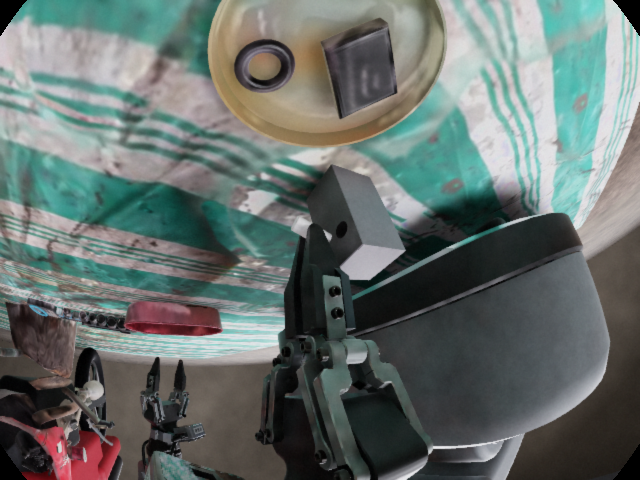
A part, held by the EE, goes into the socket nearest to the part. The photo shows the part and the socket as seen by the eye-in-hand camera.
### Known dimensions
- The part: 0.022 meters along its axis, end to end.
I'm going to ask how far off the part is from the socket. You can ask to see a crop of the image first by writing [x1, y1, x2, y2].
[270, 200, 370, 300]
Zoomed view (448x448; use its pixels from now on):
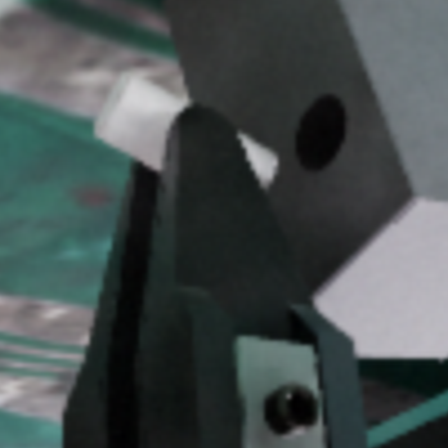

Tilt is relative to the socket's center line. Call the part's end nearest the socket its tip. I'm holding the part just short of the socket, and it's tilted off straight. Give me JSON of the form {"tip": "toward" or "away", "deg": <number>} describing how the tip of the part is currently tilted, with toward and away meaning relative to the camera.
{"tip": "toward", "deg": 17.1}

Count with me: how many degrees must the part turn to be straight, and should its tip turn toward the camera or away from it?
17.1 degrees, away from the camera.

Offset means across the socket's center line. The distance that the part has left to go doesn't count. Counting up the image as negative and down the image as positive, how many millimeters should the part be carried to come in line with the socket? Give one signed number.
-8.1 mm

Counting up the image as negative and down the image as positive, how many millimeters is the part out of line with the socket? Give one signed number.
+8.1 mm

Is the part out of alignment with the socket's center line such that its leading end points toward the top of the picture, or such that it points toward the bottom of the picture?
Down

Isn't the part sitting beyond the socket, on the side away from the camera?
No

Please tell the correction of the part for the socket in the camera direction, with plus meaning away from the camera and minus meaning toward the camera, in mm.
+2.6 mm
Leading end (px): (258, 185)
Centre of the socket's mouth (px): (320, 133)
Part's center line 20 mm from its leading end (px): (122, 114)
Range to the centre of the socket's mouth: 15.9 cm
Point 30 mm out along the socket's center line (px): (123, 98)
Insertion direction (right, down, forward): [0.84, 0.12, 0.53]
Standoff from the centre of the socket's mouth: 10.3 mm
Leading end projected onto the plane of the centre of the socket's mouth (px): (322, 194)
